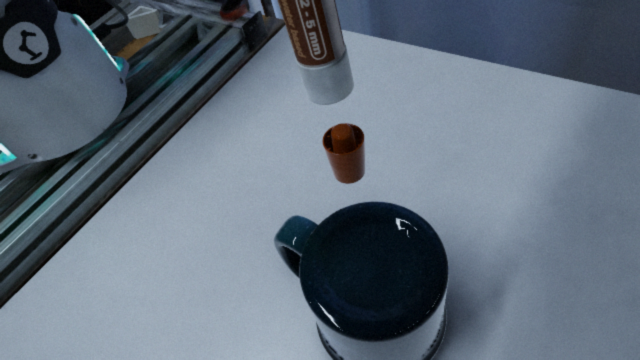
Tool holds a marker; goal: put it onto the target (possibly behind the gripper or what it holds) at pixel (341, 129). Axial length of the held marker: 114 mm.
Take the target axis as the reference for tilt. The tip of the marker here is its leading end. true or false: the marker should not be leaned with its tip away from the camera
false
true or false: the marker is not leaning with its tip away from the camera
true
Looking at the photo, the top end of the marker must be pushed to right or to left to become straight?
right
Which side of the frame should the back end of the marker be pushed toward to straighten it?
Right
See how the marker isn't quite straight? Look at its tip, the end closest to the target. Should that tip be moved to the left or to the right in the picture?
Left
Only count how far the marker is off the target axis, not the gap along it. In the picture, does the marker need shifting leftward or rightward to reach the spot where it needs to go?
It needs shifting rightward.
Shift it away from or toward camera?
Away
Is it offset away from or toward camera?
Toward
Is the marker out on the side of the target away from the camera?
No
